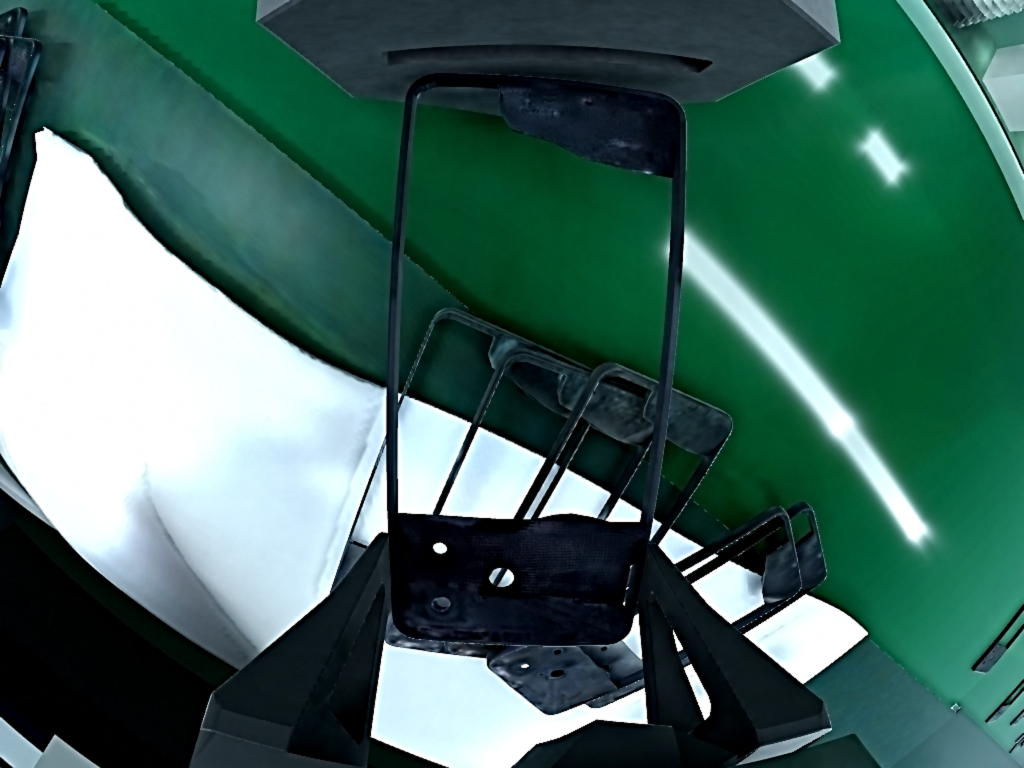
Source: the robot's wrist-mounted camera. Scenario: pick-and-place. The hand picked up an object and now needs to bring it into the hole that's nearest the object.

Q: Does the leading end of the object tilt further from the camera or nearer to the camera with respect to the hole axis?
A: further
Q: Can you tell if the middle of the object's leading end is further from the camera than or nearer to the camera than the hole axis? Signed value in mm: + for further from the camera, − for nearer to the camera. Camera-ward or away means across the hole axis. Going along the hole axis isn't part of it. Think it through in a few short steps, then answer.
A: Leading end at (549, 81), hole at (549, 52)
Gap along the axis ≈ 3.1 mm
Pushed straight in, it lands at (549, 71)
Its miss has a component of 18.6 px further from the camera
Scale that way ≈ 1.16 px/mm
Offset = 18.6 / 1.16 = 16.0 mm
=> 16.0
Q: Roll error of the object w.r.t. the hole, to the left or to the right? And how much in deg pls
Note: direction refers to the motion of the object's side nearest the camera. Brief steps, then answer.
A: Across its leading end, its midline runs from (421, 76) to (673, 98)
Matched to the hole, that would run from (421, 75) to (672, 98)
So it's rolled about 0°
=> 0°
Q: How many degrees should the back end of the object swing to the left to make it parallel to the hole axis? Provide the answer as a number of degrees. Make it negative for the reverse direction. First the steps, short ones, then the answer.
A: Leading end at (549, 81)
50 mm back along its center line: (539, 253)
If it were straight, that would be at (551, 254)
The difference has a component of 11.4 px to the left
At about 3.68 px/mm, that's 11.4 / 3.68 = 3.1 mm
Its back end leans asin(3.1 / 50) = 4° that way, so its leading end points to the right
=> -4
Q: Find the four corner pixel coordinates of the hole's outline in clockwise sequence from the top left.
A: (377, 52), (715, 61), (699, 72), (387, 65)
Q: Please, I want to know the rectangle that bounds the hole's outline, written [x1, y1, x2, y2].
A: [377, 52, 715, 72]
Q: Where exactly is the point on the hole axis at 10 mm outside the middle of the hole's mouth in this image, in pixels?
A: (550, 88)
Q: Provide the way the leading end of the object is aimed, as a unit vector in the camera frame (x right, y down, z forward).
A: [0.06, -0.98, -0.17]
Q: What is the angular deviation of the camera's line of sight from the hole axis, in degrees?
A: 70°
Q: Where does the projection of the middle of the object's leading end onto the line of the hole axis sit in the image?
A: (550, 63)
